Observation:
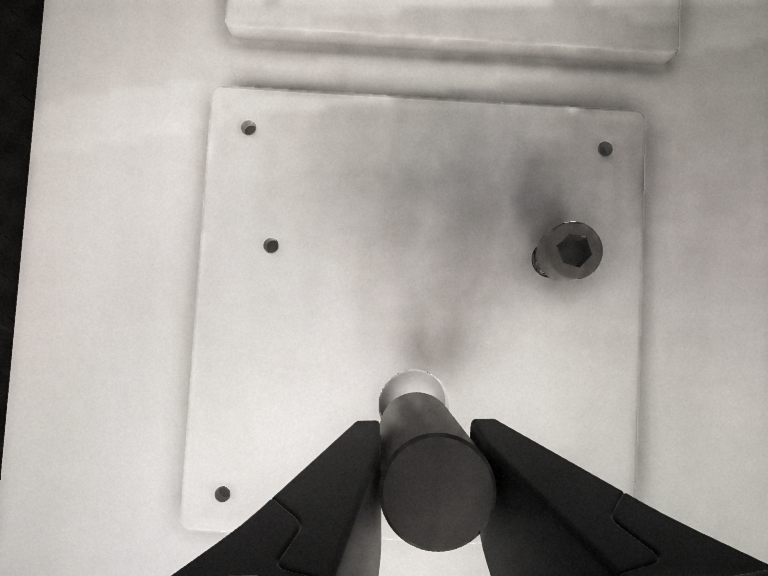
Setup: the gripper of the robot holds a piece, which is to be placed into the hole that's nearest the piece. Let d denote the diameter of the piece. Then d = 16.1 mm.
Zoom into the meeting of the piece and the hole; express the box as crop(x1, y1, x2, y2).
crop(340, 280, 560, 500)
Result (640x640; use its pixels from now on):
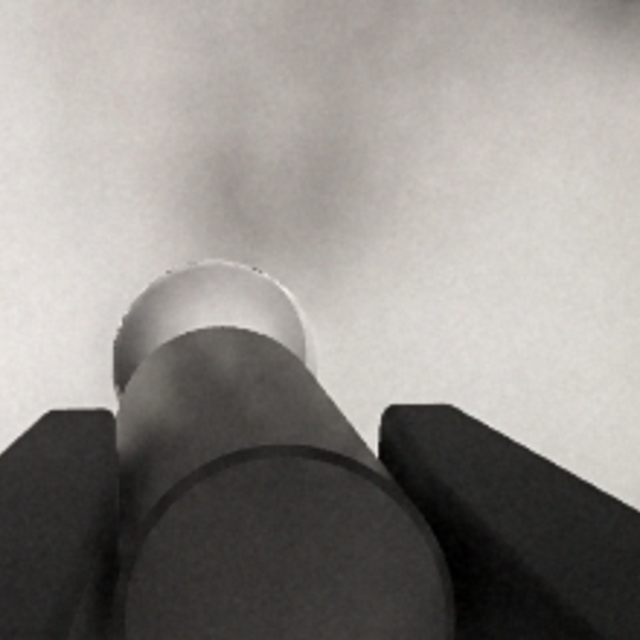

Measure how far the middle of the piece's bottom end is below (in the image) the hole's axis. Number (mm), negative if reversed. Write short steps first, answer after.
Leading end at [222, 433], hole at [215, 363]
Gap along the axis ≈ 16.9 mm
Pushed straight in, it lands at [207, 399]
Its miss has a component of 35.9 px toward the bottom of the picture
Scale that way ≈ 11.99 px/mm
Offset = 35.9 / 11.99 = 3.0 mm
Answer: 3.0

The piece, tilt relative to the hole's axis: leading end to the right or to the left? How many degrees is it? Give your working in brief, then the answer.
Leading end at [222, 433]
30 mm back along its center line: [253, 525]
If it were straight, that would be at [260, 522]
The difference has a component of 7.1 px to the left
At about 17.29 px/mm, that's 7.1 / 17.29 = 0.4 mm
Its rear end leans asin(0.4 / 30) = 1° that way, so its leading end points to the right
Answer: 1° right
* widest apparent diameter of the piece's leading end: 218 px
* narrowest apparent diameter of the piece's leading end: 214 px
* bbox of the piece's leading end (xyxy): [114, 325, 330, 543]
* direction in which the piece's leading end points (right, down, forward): [-0.01, 0.06, 1.00]
